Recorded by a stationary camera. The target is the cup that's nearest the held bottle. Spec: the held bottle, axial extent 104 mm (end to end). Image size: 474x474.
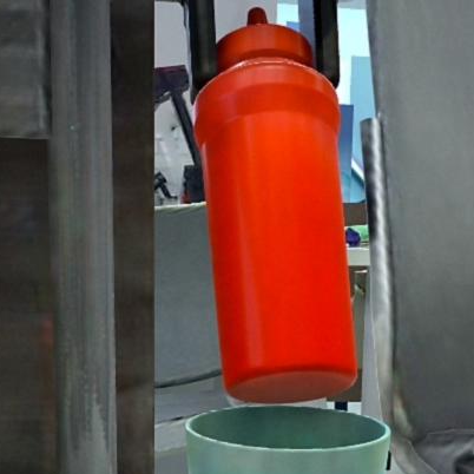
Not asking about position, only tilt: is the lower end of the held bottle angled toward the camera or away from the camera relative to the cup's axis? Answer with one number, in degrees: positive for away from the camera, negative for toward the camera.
-25
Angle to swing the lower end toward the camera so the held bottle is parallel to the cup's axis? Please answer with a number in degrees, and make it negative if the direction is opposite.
-25
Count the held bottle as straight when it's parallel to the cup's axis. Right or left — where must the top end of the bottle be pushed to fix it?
It must be pushed to the right.
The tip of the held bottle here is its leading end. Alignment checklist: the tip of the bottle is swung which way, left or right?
right
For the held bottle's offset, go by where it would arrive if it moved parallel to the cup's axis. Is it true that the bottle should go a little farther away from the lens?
Yes
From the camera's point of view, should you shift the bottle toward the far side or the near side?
The far side
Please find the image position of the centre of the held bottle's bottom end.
[291, 388]
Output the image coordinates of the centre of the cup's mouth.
[287, 425]
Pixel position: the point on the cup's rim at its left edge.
[190, 422]
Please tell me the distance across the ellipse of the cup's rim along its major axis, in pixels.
194
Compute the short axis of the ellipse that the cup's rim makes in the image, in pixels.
42
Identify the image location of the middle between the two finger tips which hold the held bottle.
[262, 97]
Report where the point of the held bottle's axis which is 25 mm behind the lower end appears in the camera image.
[281, 288]
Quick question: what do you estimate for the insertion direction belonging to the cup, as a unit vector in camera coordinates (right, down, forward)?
[-0.02, 0.99, 0.16]
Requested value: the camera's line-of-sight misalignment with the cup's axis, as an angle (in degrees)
78
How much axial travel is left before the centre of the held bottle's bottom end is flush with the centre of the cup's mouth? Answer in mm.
9.1 mm
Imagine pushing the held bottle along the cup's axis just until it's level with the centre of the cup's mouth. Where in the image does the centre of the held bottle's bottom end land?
[289, 427]
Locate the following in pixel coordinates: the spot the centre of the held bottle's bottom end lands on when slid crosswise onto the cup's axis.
[288, 387]
